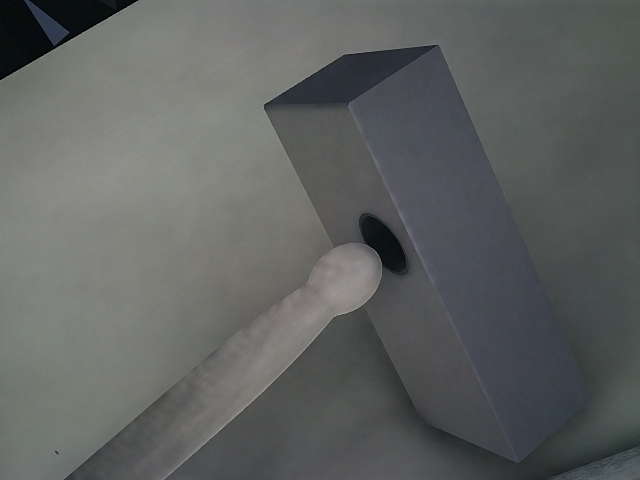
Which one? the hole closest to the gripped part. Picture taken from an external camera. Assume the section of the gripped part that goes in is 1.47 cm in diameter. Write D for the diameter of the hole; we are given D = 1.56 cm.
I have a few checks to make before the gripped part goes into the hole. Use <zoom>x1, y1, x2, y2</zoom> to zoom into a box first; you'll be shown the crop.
<zoom>210, 160, 430, 380</zoom>
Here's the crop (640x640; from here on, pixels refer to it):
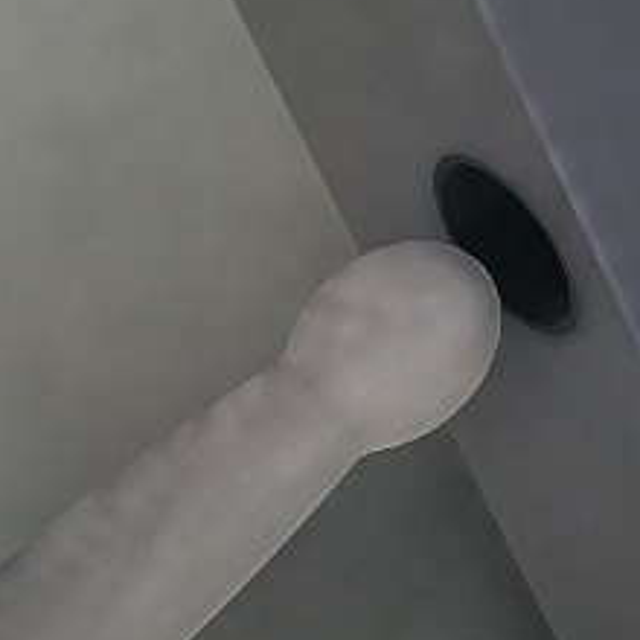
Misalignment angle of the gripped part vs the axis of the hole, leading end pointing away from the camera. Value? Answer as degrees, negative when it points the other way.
-9.4
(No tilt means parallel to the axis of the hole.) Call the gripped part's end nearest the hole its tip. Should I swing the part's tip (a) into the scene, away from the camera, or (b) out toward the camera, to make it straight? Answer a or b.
a
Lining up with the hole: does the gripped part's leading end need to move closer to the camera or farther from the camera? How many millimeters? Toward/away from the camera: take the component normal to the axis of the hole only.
0.3 mm closer
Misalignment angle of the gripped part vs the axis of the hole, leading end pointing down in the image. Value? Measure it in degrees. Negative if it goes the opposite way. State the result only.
-5.0
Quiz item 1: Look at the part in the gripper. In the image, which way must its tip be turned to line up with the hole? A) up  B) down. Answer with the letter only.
B
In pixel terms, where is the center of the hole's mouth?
(504, 245)
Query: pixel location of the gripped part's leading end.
(481, 267)
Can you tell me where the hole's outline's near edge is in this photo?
(537, 221)
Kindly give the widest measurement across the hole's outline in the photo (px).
192
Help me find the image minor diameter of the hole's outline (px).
78
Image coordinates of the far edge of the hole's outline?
(473, 268)
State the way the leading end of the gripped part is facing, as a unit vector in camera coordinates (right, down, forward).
[0.74, -0.64, 0.21]
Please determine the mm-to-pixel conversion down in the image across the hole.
12.3
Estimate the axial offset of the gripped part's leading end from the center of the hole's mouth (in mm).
2.7
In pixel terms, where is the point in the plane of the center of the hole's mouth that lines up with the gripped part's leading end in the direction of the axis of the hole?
(506, 250)
